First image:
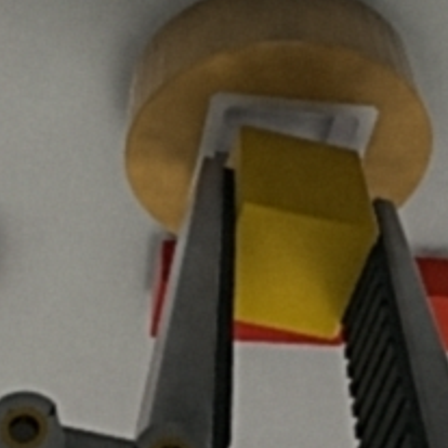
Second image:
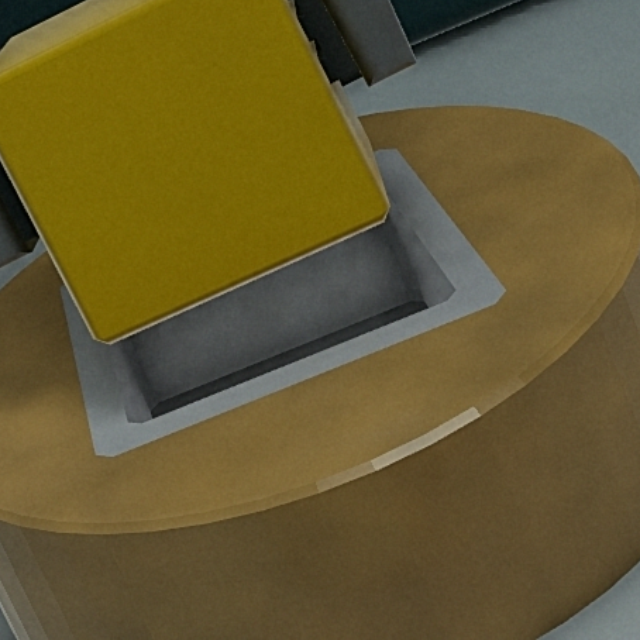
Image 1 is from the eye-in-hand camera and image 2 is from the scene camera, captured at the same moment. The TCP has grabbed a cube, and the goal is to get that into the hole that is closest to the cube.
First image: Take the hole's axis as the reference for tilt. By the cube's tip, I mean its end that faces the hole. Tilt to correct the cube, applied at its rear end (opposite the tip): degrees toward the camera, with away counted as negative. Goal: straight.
-12°
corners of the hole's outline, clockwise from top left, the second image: (92, 283), (369, 168), (460, 295), (129, 428)
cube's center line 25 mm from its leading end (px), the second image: (126, 14)
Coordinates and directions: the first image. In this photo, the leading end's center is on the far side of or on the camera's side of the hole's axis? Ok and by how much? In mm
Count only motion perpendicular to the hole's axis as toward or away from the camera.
far side, 2 mm
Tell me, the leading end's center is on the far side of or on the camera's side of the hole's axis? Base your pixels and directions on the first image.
far side
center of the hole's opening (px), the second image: (258, 289)
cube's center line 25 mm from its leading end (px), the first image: (289, 268)
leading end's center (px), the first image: (282, 187)
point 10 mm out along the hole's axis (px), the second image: (220, 202)
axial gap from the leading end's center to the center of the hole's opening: 6 mm
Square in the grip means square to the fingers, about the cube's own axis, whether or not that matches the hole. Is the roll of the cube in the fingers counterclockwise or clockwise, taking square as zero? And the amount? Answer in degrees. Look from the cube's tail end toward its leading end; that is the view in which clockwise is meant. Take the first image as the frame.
0°
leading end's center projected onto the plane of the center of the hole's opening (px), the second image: (266, 296)
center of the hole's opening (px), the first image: (280, 160)
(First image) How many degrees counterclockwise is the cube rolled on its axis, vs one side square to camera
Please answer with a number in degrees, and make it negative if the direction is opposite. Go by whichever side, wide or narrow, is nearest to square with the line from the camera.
-21
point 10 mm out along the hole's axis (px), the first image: (283, 195)
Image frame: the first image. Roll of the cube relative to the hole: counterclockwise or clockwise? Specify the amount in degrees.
clockwise, 6°
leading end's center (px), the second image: (244, 244)
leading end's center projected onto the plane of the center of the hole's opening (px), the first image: (280, 167)
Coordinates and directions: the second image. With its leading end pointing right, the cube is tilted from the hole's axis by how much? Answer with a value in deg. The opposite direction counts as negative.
4
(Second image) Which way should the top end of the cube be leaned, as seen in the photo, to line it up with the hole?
Right
